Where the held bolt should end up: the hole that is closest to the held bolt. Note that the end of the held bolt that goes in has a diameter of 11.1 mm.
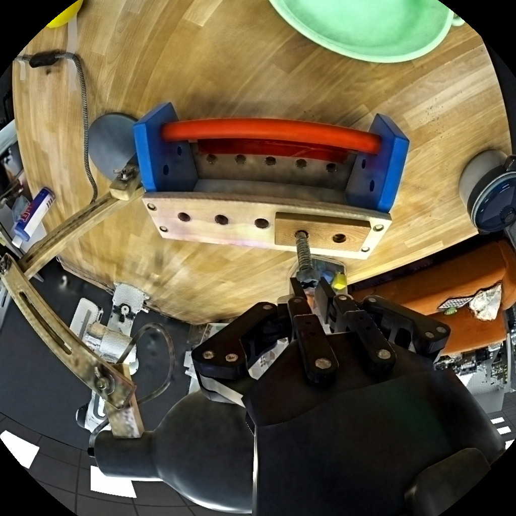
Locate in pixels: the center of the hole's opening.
[301, 235]
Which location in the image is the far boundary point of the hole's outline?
[301, 239]
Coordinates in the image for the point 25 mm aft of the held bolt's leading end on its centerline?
[304, 257]
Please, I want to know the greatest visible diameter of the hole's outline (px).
14
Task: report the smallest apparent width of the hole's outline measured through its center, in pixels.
9
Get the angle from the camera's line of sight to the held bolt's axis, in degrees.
50
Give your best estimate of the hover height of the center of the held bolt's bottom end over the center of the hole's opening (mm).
3.3
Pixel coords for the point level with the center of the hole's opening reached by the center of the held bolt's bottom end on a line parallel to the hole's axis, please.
[300, 231]
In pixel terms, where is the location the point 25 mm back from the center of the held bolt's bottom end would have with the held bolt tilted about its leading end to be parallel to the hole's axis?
[300, 257]
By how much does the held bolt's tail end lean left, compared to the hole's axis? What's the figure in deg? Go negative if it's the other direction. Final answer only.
-8
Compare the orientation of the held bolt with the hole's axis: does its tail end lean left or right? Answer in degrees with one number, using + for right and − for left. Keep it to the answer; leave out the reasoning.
8
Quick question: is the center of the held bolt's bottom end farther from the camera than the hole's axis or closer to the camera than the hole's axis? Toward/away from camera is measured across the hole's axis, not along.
closer
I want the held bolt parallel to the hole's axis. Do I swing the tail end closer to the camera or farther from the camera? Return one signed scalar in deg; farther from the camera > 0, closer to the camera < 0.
2
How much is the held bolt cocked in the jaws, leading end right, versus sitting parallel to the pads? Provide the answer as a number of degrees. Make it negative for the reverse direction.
0
